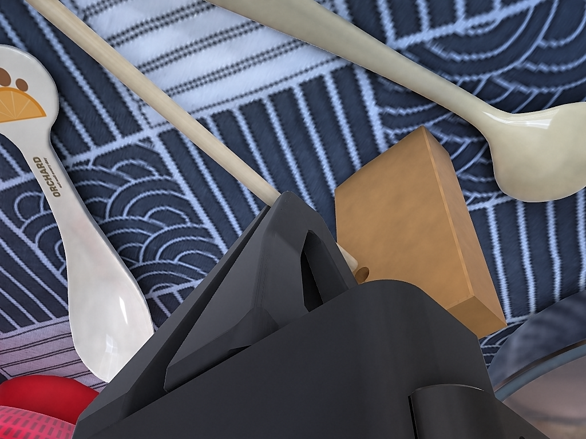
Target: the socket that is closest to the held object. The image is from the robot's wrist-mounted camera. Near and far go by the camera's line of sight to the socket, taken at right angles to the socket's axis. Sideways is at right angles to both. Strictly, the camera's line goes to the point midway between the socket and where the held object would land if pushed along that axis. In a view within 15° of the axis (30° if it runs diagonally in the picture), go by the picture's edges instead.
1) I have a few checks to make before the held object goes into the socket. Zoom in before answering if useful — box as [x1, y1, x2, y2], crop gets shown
[310, 220, 410, 320]
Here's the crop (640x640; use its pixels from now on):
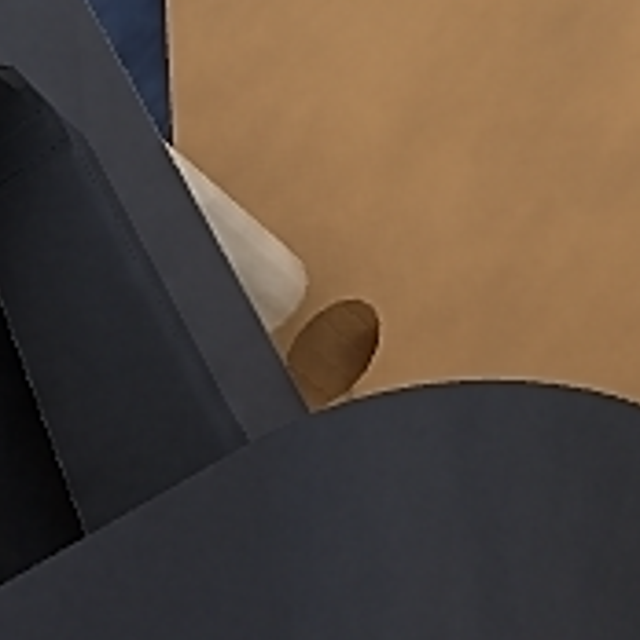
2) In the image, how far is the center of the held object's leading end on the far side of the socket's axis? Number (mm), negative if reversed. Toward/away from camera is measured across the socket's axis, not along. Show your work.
Leading end at x=278, y=303, socket at x=330, y=353
Gap along the axis ≈ 4.0 mm
Pushed straight in, it lands at x=333, y=347
Its miss has a component of 1.6 px further from the camera
Scale that way ≈ 12.88 px/mm
Offset = 1.6 / 12.88 = 0.1 mm
Answer: 0.1
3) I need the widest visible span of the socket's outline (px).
125 px
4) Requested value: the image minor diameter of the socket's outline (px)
76 px
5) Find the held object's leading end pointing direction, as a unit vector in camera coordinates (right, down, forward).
[0.69, 0.59, 0.42]
